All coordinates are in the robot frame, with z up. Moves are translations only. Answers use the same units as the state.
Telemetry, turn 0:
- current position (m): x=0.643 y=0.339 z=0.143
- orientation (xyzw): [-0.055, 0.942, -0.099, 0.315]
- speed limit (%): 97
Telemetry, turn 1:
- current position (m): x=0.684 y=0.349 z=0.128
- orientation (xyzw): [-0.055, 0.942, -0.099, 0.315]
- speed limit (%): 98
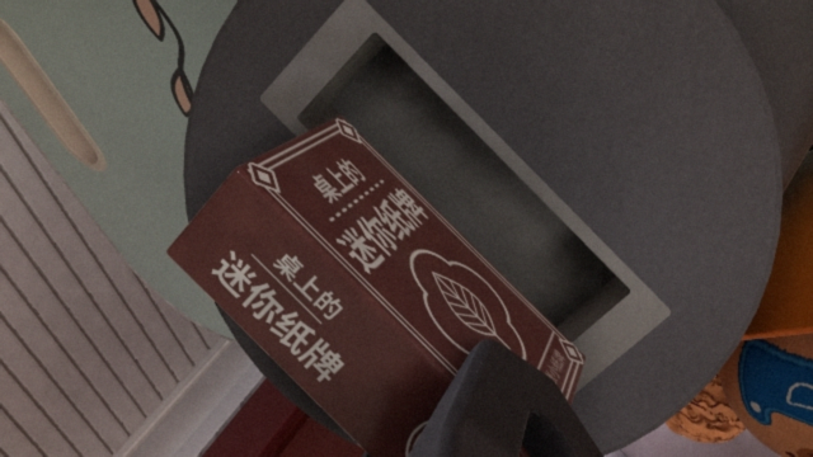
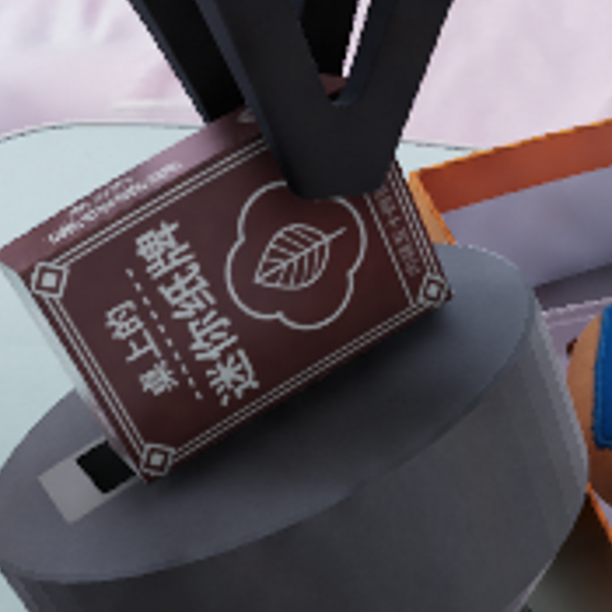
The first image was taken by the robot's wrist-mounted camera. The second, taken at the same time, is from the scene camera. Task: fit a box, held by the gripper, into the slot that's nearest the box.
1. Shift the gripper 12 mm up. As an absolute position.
x=0.684 y=0.349 z=0.140
